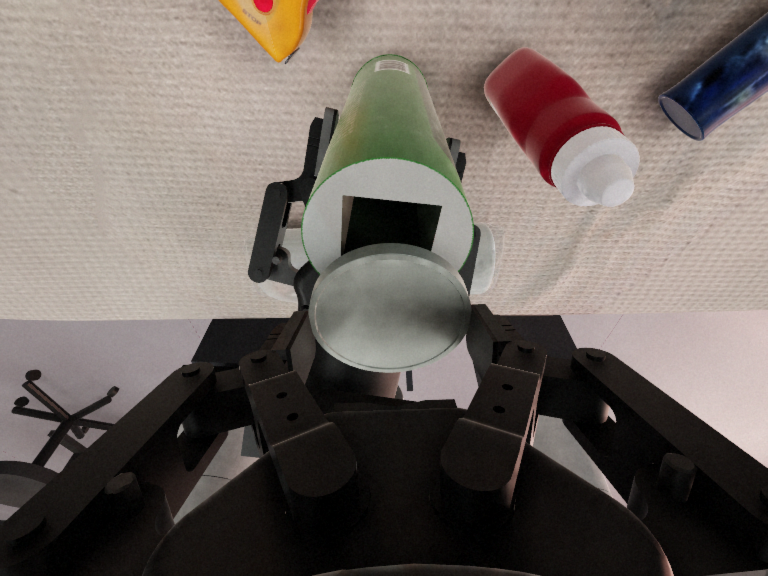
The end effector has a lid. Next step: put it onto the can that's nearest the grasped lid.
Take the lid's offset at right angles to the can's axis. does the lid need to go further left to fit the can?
yes
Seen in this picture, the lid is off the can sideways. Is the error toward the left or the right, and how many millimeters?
Toward the right, 0.8 mm
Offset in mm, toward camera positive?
-33.9 mm
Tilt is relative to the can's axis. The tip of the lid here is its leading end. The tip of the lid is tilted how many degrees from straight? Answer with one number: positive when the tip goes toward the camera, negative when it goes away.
-4°
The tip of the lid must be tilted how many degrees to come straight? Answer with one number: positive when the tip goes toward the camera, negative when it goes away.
+4°
